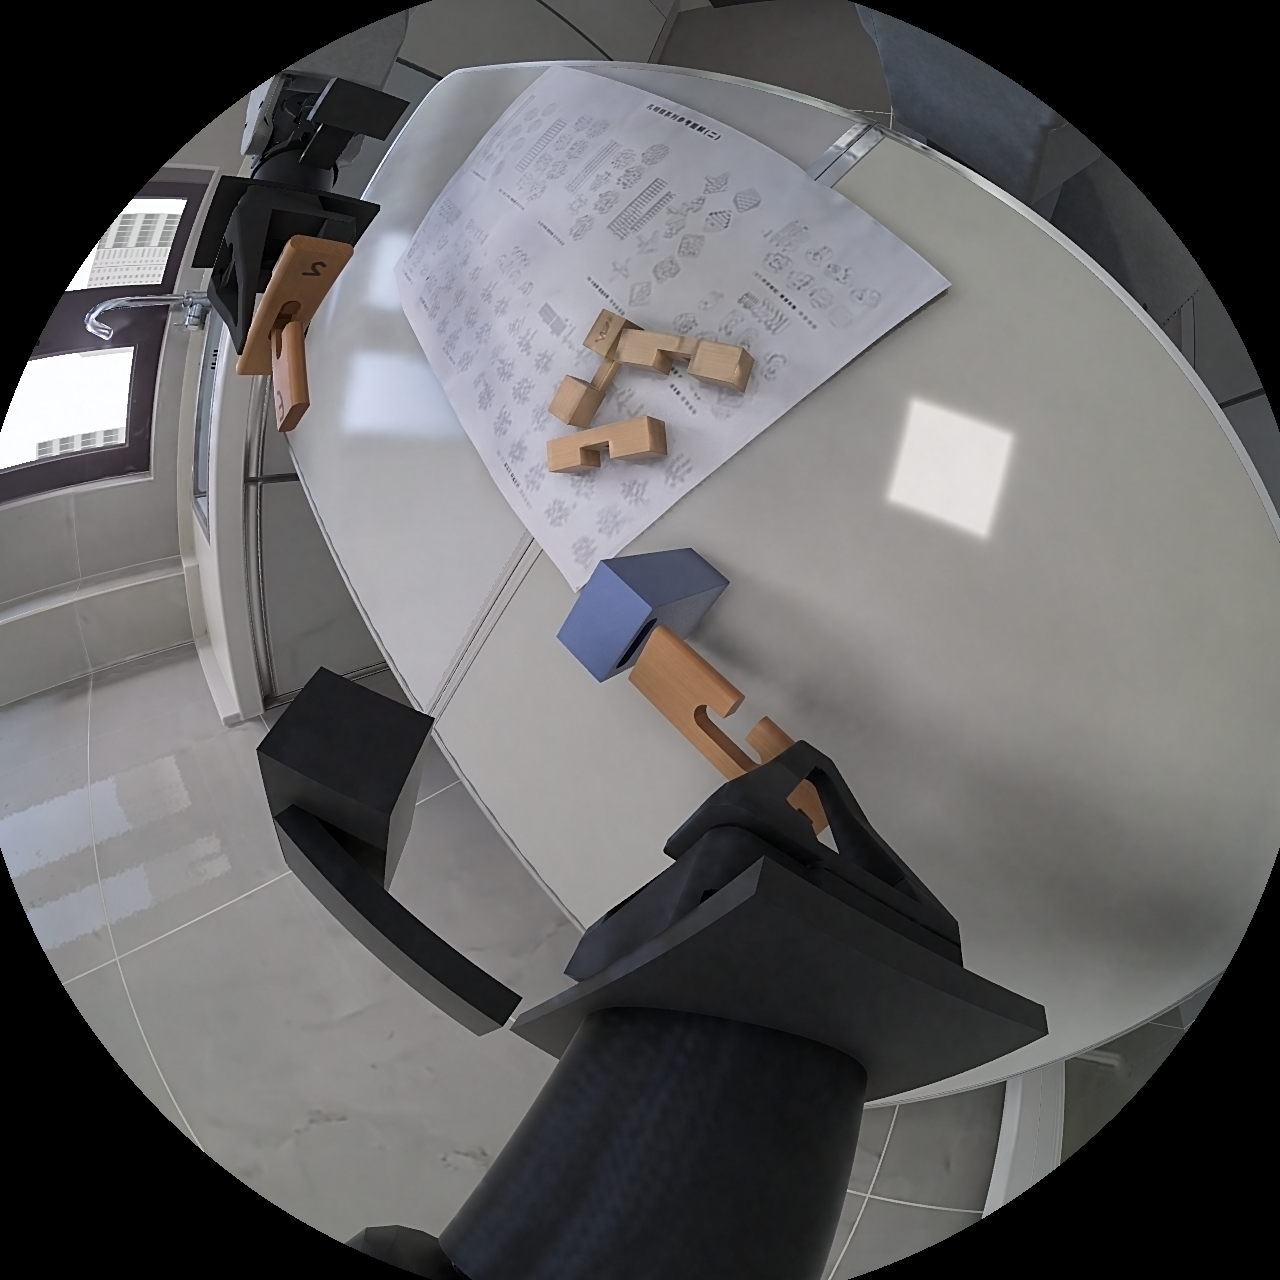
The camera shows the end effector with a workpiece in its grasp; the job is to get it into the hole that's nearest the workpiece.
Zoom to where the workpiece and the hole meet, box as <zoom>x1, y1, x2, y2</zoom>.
<zoom>540, 520, 880, 860</zoom>
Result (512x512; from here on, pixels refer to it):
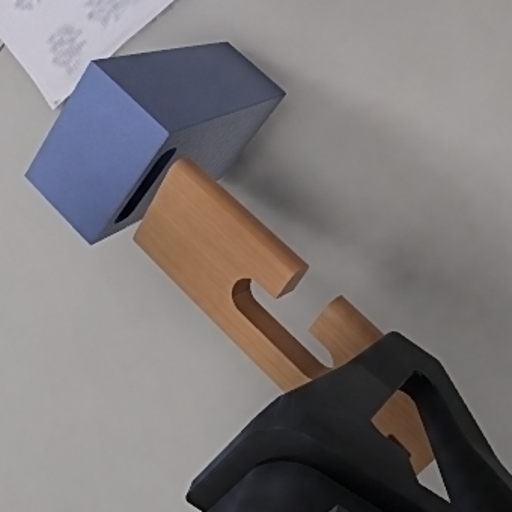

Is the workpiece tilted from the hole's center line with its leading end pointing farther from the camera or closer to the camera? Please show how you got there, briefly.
If it were straight, the workpiece would be seen about 77° from end-on
It's seen about 65° from end-on
Its tail end leans 77 - 65 = 12° closer to the camera, so its leading end points farther from the camera
So: farther

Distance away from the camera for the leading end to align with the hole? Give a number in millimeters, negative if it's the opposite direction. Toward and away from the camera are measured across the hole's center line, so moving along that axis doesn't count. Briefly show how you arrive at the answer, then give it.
Leading end at (161, 200), hole at (144, 186)
Gap along the axis ≈ 7.9 mm
Pushed straight in, it lands at (140, 179)
Its miss has a component of 8.0 px closer to the camera
Scale that way ≈ 0.97 px/mm
Offset = 8.0 / 0.97 = 8.2 mm
So: 8.2

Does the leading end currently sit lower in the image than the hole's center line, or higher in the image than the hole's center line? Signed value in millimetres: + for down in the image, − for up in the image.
-0.5

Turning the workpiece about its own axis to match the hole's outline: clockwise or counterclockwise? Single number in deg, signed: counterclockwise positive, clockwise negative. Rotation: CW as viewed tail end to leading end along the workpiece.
0

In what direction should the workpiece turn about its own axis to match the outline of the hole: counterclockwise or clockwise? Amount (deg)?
0°
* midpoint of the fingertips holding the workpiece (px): (376, 394)
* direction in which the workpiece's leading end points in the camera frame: [-0.64, -0.61, 0.46]
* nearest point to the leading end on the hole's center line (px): (165, 206)
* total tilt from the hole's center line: 13°
